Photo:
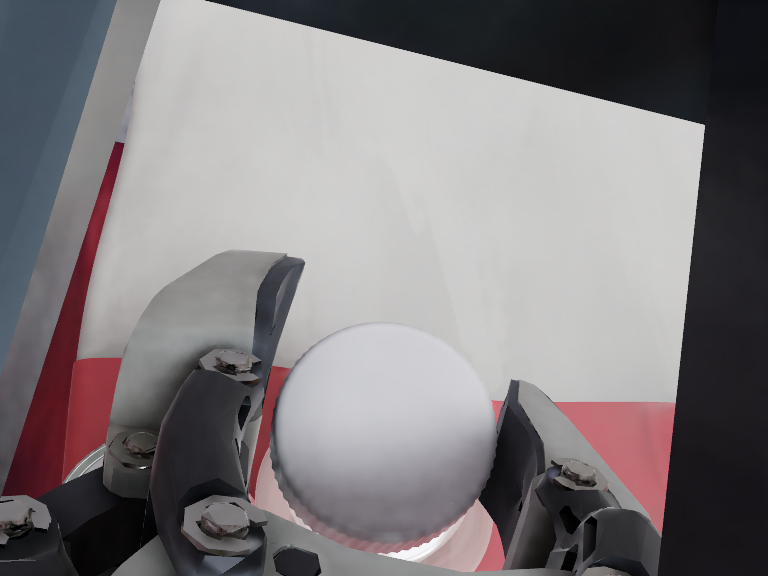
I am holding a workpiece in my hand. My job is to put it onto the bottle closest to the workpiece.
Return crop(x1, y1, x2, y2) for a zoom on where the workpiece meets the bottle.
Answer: crop(230, 246, 560, 576)
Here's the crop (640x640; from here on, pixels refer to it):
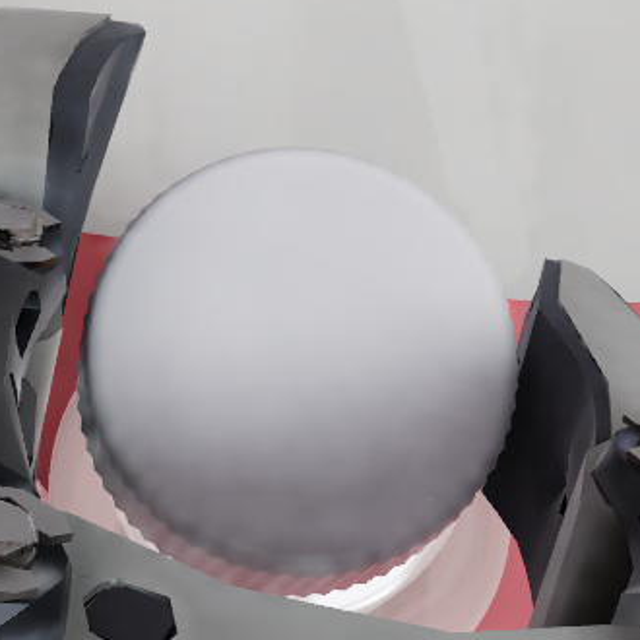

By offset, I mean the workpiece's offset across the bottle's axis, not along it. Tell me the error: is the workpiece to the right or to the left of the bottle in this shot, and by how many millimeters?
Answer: To the left, 1 millimeter

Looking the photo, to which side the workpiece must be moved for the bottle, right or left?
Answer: Right

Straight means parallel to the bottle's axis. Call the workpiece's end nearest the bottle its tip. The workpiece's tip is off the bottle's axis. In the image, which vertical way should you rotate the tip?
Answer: Up

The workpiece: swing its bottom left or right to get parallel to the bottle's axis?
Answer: right
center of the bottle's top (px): [289, 426]
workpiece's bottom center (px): [287, 380]
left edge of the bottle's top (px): [107, 425]
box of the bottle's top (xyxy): [107, 251, 469, 615]
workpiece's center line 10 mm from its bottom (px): [301, 355]
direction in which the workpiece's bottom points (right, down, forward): [-0.13, 0.39, 0.91]

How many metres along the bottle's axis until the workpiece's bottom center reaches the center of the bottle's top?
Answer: Hard to tell when looking along the axis: probably 0.018 to 0.038 m. A side view would settle it.
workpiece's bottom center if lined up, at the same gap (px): [296, 381]
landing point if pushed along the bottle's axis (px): [282, 425]
